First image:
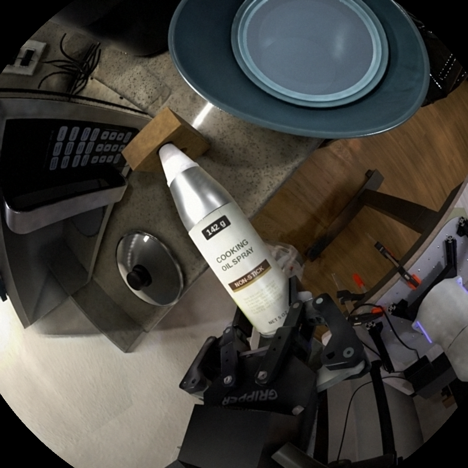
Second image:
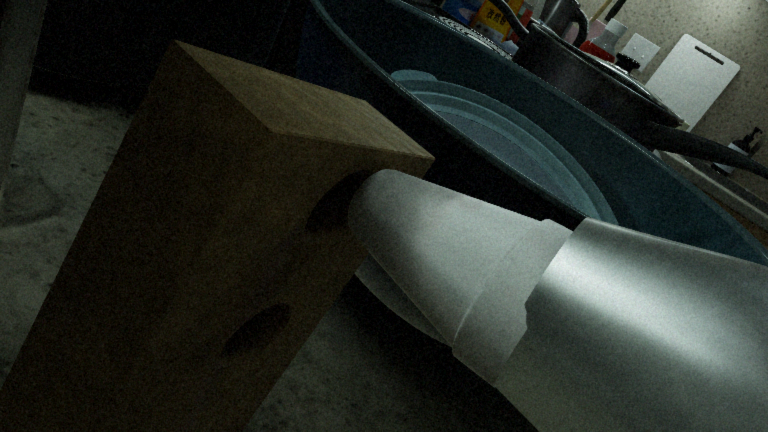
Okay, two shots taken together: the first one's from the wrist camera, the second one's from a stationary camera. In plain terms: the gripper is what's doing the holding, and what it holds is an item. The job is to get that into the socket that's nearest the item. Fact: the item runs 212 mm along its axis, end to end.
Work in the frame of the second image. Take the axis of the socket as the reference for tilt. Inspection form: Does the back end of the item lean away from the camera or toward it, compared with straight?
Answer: The back end leans 3.3° toward the camera.

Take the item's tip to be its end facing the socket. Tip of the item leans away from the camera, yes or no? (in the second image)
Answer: Yes

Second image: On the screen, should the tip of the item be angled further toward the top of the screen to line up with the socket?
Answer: Yes

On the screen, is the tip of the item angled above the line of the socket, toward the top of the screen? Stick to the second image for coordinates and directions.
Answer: No

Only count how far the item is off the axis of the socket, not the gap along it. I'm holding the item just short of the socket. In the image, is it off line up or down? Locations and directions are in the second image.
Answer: up
